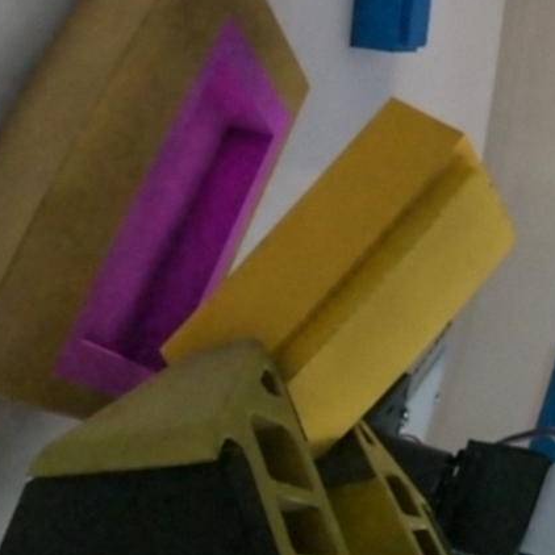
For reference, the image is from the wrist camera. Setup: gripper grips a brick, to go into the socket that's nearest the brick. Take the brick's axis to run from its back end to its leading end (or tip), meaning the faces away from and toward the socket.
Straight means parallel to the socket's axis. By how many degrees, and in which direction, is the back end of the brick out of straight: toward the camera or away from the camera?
22°, toward the camera

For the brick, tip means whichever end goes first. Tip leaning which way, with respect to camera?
Away from the camera.

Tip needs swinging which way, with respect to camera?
Toward the camera.

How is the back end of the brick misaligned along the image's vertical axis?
Tilted down

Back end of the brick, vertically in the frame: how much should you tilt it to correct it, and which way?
19°, up
